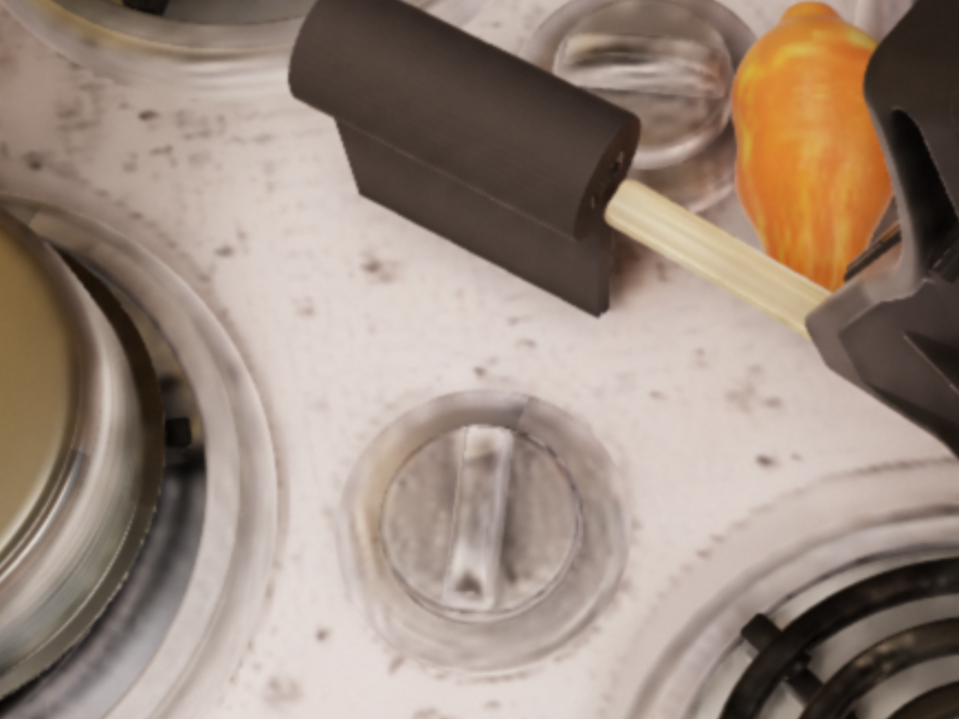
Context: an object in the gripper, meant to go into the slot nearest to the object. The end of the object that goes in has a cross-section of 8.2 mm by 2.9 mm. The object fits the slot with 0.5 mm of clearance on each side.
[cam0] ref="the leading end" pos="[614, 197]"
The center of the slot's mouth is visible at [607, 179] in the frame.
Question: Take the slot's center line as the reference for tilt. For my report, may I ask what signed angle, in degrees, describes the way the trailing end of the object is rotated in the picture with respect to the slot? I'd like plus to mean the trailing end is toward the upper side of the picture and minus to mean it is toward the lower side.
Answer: -3°

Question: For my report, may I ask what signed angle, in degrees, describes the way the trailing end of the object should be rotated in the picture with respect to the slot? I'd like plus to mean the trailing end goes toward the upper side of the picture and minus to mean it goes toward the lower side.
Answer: +3°

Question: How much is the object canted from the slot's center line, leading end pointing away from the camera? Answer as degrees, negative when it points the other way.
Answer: -6

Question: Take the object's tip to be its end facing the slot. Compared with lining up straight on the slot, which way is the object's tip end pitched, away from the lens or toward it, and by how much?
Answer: Toward the lens, 6°

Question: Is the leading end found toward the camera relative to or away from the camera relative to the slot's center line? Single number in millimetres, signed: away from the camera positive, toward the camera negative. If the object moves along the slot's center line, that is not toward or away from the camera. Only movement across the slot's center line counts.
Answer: -1
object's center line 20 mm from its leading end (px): [720, 257]
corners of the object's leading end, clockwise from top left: [627, 174], [625, 181], [601, 219], [602, 212]
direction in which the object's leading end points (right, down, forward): [-0.86, -0.50, 0.10]
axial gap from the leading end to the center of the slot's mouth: 2 mm
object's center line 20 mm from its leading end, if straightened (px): [722, 251]
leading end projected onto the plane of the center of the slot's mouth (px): [601, 190]
